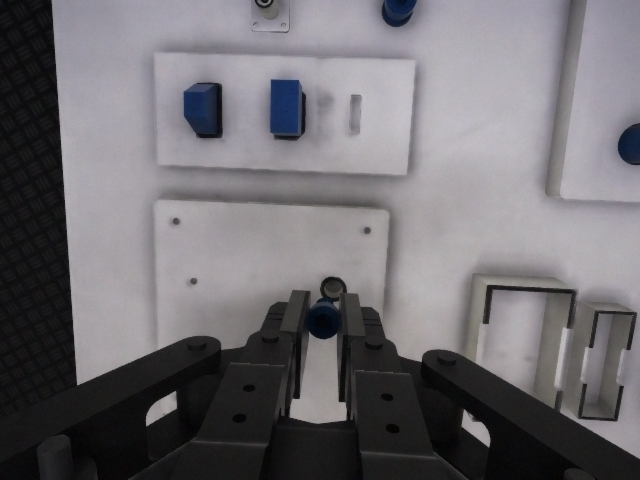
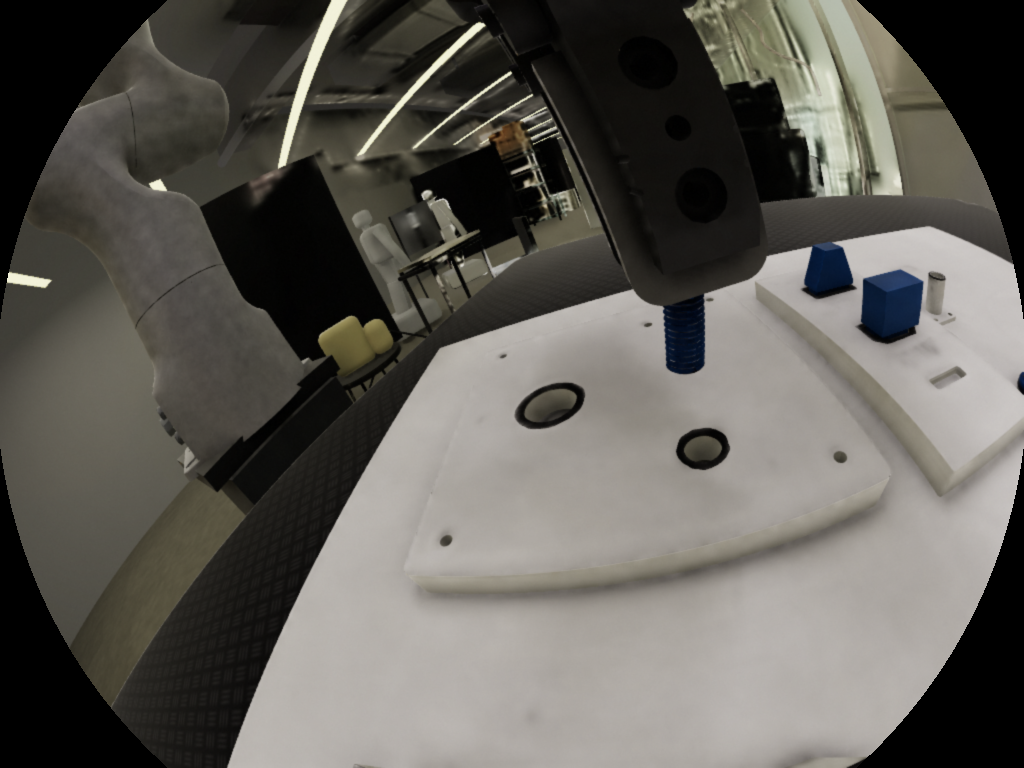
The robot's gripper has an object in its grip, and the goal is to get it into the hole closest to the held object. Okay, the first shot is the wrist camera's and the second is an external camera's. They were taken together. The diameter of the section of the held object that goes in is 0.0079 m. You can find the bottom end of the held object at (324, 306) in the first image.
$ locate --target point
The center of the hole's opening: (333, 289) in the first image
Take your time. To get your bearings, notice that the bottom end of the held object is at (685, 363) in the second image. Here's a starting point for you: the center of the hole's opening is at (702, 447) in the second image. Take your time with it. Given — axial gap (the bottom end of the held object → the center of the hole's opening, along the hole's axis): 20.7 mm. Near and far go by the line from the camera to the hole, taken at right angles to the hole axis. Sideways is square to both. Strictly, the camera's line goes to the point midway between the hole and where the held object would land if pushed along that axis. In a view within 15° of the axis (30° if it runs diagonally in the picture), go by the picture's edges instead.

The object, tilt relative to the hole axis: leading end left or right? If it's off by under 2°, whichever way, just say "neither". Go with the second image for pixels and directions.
Left
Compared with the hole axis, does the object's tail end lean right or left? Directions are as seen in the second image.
Right
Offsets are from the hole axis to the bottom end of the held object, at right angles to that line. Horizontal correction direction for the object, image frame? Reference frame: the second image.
right
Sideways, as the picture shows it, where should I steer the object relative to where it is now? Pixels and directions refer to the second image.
Further right
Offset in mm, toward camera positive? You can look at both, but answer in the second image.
-2.9 mm
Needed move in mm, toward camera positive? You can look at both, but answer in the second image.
2.9 mm
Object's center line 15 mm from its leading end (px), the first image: (324, 314)
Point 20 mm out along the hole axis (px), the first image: (332, 302)
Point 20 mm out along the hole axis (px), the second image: (697, 373)
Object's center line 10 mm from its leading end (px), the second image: (684, 317)
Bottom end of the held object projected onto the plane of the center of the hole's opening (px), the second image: (693, 439)
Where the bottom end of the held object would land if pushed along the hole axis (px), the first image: (326, 291)
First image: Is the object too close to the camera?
No.
